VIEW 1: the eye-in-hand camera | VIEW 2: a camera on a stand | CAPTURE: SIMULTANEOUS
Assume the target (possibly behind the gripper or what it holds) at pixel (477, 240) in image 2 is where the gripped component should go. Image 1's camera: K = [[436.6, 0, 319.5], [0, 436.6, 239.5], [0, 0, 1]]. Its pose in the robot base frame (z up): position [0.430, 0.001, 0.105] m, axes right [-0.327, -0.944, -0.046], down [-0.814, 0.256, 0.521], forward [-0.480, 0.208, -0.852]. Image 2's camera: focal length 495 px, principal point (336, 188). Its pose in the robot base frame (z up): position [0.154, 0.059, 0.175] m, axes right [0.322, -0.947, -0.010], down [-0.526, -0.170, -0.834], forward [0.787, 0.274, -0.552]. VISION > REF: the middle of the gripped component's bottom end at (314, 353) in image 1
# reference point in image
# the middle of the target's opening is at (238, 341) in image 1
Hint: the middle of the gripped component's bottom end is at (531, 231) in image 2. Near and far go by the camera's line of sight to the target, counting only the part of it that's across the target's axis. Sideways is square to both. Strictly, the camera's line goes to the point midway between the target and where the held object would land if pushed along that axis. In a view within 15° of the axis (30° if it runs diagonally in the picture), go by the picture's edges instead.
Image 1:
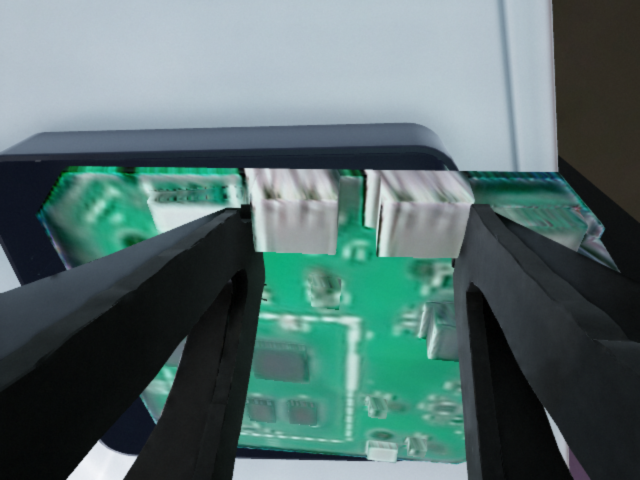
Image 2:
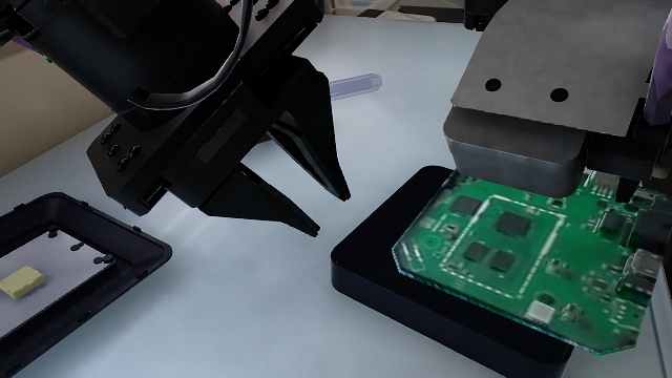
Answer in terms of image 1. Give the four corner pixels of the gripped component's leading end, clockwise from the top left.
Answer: (14, 165), (625, 172), (489, 462), (167, 437)

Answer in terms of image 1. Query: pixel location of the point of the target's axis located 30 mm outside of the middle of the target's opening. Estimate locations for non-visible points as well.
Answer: (210, 439)

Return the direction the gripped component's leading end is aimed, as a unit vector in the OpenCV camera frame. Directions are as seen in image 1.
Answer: [0.09, -0.64, 0.76]

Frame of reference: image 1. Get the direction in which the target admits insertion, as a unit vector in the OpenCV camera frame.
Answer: [0.05, -0.52, 0.85]

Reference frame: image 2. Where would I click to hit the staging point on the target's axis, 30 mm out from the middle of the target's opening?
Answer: (487, 189)

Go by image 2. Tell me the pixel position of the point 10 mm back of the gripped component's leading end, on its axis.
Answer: (534, 215)

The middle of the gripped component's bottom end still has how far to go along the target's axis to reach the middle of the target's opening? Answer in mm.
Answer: 11.1 mm

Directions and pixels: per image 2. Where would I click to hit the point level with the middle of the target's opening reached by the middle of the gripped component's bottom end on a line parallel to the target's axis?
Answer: (527, 249)

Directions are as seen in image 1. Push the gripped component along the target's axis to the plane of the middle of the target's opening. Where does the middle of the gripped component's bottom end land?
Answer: (316, 322)

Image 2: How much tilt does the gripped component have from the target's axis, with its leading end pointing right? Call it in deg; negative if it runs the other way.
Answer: 5

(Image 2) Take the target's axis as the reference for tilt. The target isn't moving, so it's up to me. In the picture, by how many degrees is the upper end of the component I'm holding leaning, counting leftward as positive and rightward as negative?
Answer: 5°

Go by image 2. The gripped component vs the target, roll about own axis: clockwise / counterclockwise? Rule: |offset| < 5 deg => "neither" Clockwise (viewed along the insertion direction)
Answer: neither

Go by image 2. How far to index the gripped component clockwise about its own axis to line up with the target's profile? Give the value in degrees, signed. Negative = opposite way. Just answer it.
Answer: 0

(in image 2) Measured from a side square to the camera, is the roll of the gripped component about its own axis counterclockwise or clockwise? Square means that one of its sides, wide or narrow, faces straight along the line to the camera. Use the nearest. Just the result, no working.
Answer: clockwise

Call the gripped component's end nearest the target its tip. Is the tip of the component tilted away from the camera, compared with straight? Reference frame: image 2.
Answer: Yes

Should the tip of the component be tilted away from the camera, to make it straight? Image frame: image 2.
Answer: No

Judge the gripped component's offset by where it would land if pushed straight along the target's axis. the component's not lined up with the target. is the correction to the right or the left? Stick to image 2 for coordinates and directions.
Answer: to the left

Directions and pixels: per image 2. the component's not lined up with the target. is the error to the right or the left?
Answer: to the right

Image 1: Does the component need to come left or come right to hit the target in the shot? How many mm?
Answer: Left, 19.8 mm

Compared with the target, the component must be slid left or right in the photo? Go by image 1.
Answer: Left

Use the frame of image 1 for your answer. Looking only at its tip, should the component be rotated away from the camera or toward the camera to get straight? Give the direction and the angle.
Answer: Away from the camera, 9°
